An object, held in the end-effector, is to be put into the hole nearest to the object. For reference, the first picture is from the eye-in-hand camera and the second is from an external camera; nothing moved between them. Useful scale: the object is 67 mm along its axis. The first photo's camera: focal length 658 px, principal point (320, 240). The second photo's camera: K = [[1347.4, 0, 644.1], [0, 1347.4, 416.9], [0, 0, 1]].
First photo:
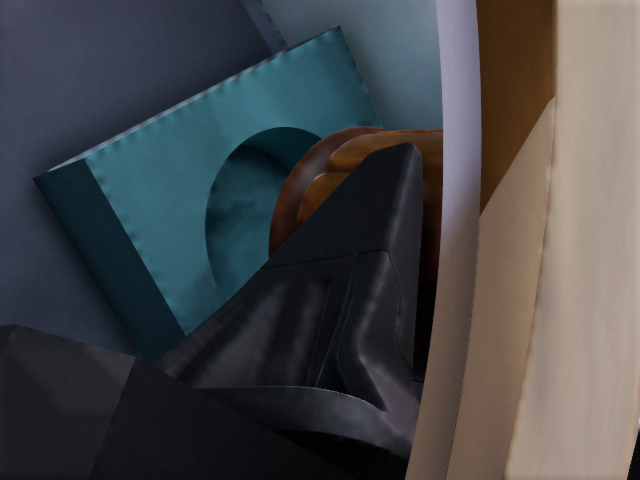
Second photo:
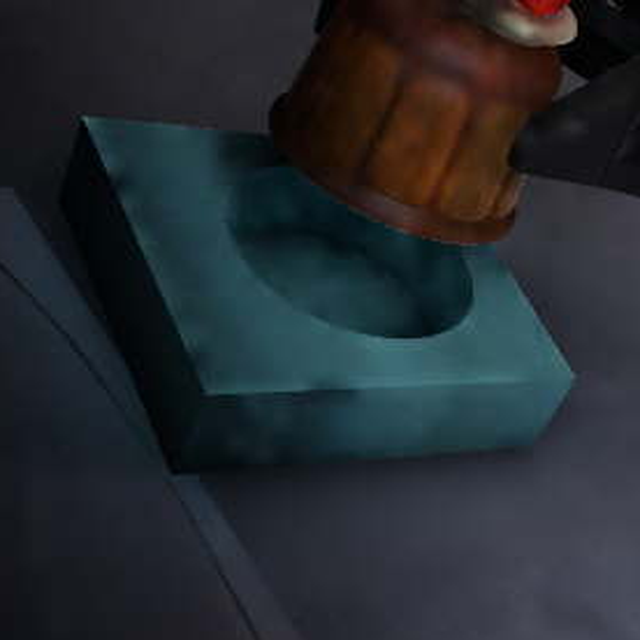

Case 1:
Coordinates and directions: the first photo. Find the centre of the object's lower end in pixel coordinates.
(359, 250)
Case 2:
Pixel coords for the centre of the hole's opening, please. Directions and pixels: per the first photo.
(301, 239)
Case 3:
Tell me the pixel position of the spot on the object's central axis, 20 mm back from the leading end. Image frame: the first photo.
(423, 254)
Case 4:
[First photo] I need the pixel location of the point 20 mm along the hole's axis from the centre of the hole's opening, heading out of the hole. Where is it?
(355, 231)
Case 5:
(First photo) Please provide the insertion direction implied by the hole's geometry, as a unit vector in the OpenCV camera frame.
[-0.72, 0.10, 0.69]
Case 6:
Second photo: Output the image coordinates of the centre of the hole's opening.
(353, 248)
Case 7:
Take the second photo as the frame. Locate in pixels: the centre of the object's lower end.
(392, 173)
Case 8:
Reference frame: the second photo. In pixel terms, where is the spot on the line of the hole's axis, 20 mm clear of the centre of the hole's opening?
(382, 188)
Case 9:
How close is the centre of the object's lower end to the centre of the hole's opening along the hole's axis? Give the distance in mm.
22.1 mm
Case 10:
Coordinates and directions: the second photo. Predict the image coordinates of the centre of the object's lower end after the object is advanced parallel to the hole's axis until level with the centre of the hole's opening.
(360, 239)
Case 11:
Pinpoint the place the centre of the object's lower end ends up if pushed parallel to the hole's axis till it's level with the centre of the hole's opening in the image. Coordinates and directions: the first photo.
(299, 257)
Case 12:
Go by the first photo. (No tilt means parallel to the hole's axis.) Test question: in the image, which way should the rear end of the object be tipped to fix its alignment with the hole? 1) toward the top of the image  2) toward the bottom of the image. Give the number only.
1
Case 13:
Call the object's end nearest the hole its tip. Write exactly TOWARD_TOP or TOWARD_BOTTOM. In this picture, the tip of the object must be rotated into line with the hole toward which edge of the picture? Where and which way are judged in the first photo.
TOWARD_BOTTOM
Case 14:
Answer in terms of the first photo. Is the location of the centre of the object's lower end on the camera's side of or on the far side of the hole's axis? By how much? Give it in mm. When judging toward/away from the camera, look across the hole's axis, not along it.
Camera's side, 1.7 mm
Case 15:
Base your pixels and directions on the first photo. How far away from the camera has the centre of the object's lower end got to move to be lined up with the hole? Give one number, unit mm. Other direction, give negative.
+1.7
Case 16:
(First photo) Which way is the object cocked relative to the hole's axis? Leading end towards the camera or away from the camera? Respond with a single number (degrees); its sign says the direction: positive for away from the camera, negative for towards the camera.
+1
